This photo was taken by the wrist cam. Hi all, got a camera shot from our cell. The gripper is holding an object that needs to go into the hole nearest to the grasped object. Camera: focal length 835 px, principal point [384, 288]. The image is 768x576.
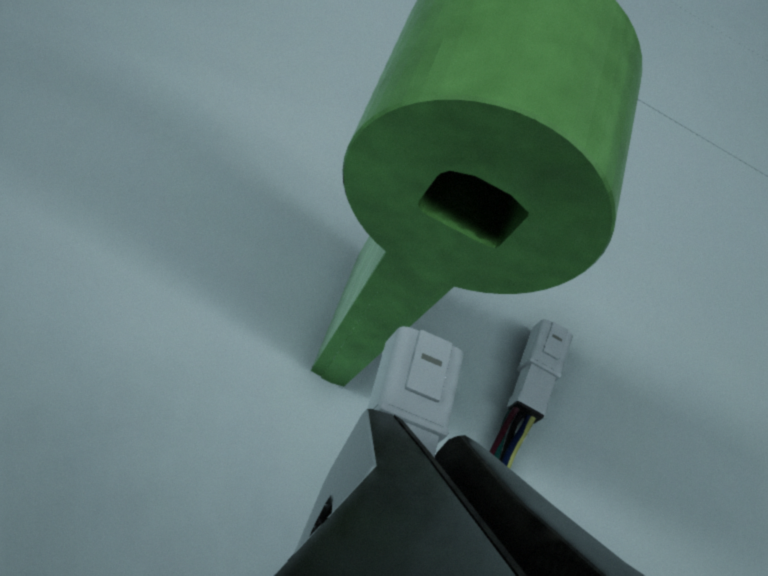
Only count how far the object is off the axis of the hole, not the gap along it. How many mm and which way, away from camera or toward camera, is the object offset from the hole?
2.0 mm away from the camera.
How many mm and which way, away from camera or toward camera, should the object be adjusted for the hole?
2.0 mm toward the camera.
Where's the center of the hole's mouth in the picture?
[472, 208]
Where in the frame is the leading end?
[425, 346]
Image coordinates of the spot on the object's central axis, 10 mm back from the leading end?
[408, 403]
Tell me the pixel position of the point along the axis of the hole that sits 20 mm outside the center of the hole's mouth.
[442, 301]
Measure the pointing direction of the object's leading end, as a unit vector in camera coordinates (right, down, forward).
[0.27, -0.77, 0.57]
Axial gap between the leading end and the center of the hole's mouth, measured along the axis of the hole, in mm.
27.4 mm
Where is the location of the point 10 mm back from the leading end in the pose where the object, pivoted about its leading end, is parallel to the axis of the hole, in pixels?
[407, 403]
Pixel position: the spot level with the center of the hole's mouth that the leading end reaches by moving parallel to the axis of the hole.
[468, 215]
